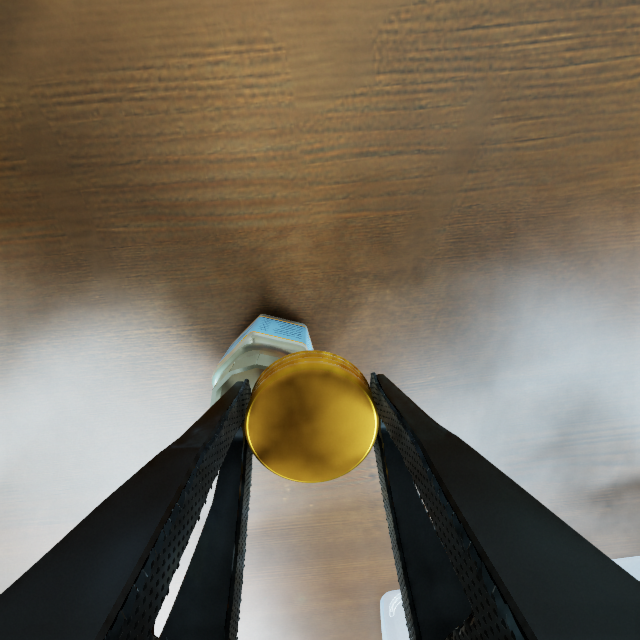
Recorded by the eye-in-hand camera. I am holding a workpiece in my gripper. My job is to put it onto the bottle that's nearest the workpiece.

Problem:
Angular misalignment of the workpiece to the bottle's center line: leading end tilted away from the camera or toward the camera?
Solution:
away
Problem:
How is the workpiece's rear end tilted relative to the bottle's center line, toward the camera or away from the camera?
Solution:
toward
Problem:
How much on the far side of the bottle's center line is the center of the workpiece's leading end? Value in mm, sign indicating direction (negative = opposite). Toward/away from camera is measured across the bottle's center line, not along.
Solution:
-6.1
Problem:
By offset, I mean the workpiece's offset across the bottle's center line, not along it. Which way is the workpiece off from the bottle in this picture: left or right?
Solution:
right
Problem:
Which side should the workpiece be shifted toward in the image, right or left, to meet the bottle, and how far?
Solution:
Left, 17.3 mm
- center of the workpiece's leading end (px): (311, 407)
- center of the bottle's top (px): (260, 409)
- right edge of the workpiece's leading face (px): (371, 414)
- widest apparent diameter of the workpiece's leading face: 123 px
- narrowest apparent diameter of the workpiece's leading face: 110 px
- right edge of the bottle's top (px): (310, 415)
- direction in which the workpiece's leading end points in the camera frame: [-0.04, -0.23, 0.97]
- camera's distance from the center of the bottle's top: 10.6 cm
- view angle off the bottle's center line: 37°
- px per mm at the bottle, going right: 2.9
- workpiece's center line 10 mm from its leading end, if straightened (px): (312, 427)
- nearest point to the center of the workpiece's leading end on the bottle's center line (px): (258, 417)
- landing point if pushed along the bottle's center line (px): (311, 400)
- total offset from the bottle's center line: 18.4 mm
